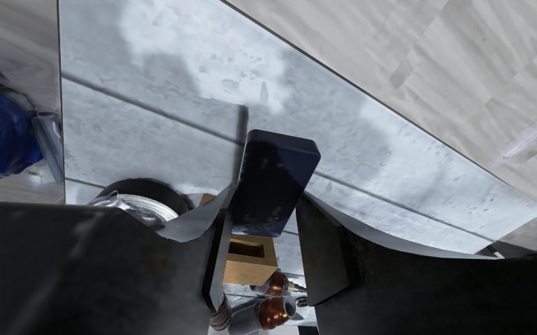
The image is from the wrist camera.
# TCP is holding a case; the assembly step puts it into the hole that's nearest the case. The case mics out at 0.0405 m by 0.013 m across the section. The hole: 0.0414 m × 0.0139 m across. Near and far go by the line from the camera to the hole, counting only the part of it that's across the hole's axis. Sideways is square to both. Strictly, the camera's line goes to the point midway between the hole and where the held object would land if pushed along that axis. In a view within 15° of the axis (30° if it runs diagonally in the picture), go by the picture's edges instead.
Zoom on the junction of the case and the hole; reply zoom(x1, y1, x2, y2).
zoom(180, 100, 360, 280)
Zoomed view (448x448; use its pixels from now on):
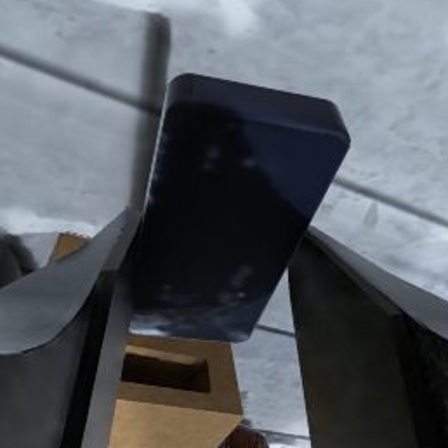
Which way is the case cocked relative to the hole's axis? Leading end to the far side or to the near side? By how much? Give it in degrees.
13 degrees to the far side
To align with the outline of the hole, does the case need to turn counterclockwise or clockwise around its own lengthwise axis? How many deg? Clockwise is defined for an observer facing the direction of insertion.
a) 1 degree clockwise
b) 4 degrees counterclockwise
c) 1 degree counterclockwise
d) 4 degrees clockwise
b
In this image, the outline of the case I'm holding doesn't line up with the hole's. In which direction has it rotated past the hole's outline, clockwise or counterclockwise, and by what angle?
Clockwise, 4°.
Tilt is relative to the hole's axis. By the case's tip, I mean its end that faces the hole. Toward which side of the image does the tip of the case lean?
Right
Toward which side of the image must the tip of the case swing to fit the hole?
Left
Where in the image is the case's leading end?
(186, 322)
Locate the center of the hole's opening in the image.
(156, 367)
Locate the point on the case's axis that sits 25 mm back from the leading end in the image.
(202, 275)
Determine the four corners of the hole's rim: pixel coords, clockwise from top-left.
(99, 340), (207, 359), (211, 394), (96, 377)
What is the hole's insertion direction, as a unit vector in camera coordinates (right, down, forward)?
[-0.45, 0.77, 0.46]
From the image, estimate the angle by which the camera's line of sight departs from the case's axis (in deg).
33
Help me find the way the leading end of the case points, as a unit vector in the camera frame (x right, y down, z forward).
[-0.24, 0.75, 0.62]
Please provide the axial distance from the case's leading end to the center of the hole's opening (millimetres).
25
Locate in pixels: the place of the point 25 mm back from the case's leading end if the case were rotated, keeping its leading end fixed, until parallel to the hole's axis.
(220, 271)
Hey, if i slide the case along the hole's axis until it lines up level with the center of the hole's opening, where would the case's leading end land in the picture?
(156, 366)
